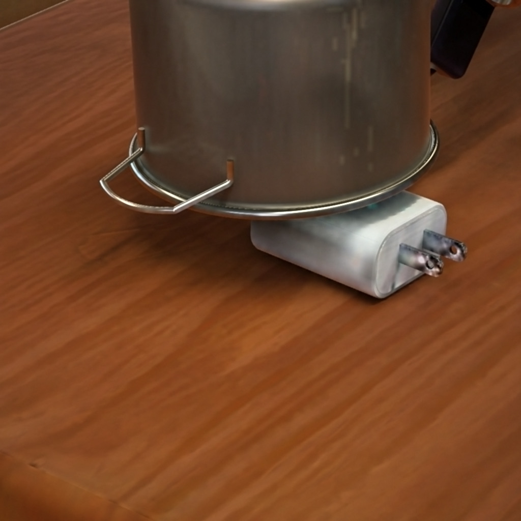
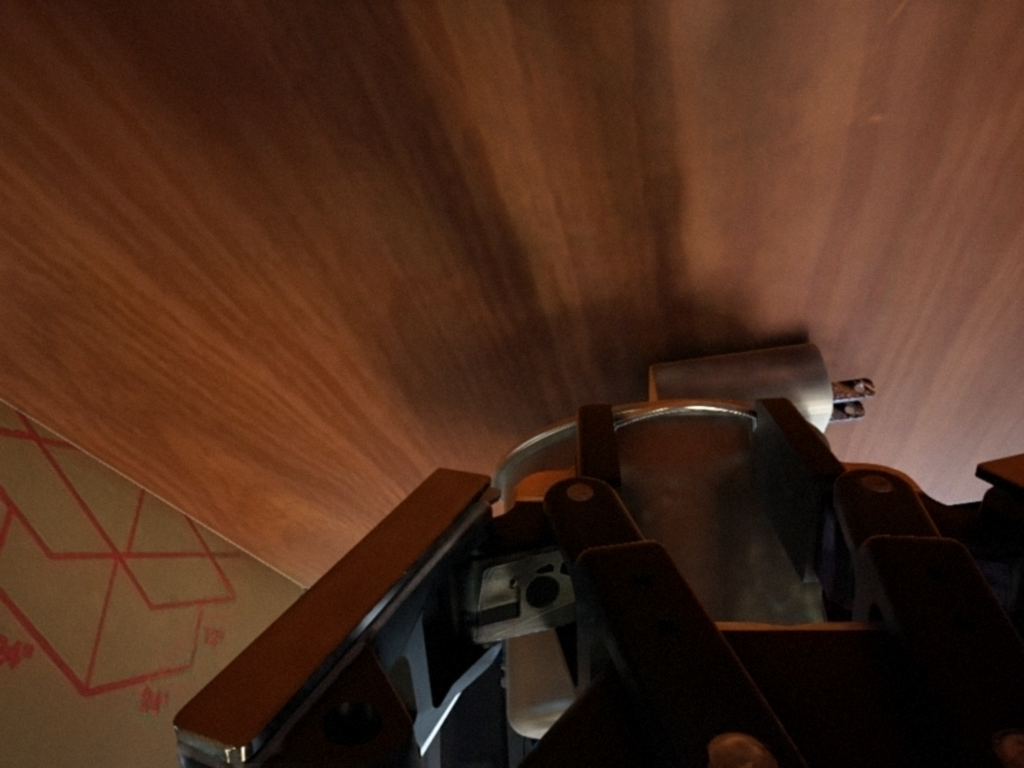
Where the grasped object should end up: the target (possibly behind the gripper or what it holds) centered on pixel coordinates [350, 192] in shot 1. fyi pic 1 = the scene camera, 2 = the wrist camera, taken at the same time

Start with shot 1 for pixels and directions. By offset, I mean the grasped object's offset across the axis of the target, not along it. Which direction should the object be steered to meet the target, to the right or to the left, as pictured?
It should be steered to the right.
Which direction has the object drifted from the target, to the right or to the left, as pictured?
It has drifted to the left.
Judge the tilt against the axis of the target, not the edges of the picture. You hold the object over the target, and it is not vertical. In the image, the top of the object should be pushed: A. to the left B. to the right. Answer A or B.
B
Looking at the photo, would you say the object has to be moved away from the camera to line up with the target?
No
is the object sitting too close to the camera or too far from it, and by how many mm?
too far from the camera, 15 mm
